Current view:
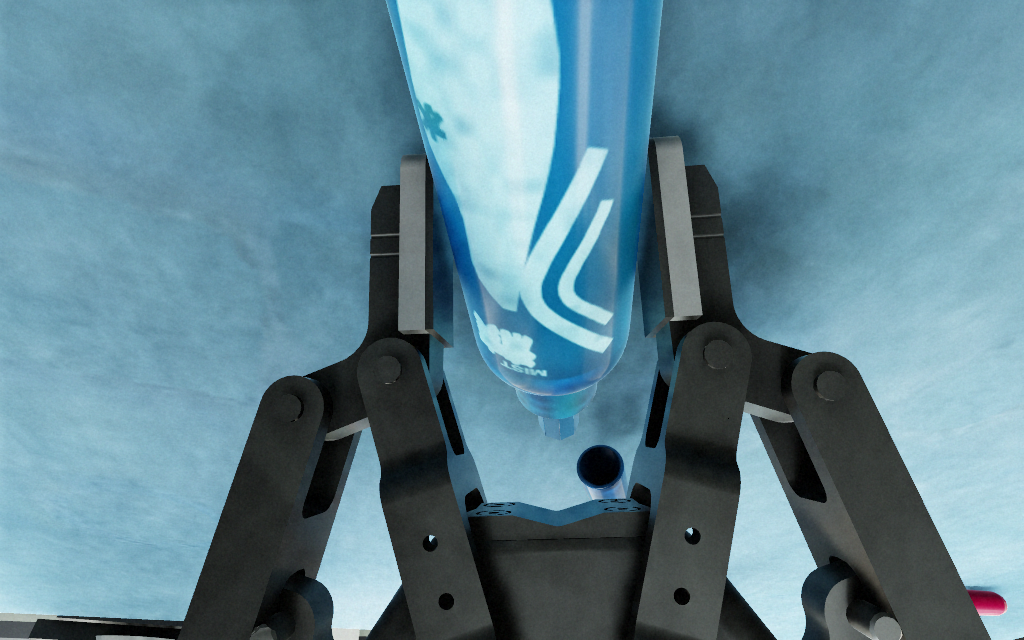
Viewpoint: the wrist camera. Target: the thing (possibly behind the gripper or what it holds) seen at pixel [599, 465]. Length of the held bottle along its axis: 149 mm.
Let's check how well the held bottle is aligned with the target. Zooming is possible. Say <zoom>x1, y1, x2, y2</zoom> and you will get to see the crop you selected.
<zoom>430, 300, 660, 530</zoom>
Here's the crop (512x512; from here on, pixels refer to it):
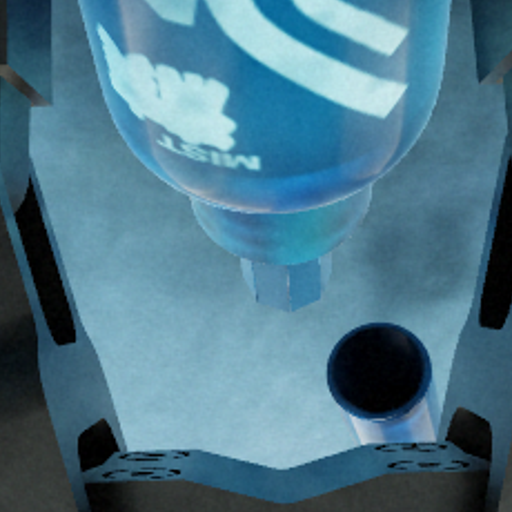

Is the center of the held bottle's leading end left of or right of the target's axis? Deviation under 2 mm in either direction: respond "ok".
left

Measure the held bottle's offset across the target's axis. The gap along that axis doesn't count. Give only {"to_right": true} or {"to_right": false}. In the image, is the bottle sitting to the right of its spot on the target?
{"to_right": false}

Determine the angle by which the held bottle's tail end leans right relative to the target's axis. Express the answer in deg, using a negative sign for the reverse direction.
9

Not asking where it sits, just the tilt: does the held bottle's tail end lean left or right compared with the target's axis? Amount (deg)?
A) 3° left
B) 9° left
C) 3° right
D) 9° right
D

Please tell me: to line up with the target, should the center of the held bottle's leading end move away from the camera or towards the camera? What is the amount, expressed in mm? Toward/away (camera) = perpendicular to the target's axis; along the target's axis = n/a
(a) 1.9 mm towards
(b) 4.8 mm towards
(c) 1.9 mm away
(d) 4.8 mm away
b

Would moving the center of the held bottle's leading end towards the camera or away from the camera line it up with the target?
towards

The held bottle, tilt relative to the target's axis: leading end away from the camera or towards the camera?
away

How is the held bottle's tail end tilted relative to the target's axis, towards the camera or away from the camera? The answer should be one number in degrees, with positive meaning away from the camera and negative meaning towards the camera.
-3
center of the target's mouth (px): (377, 368)
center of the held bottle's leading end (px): (287, 271)
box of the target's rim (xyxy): [333, 327, 422, 411]
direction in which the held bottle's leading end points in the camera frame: [0.11, 0.63, 0.77]
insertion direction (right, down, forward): [0.27, 0.63, 0.73]

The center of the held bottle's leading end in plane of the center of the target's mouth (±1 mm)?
no
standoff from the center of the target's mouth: 30.9 mm
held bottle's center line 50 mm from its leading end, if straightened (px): (205, 73)
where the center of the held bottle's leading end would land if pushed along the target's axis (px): (323, 360)
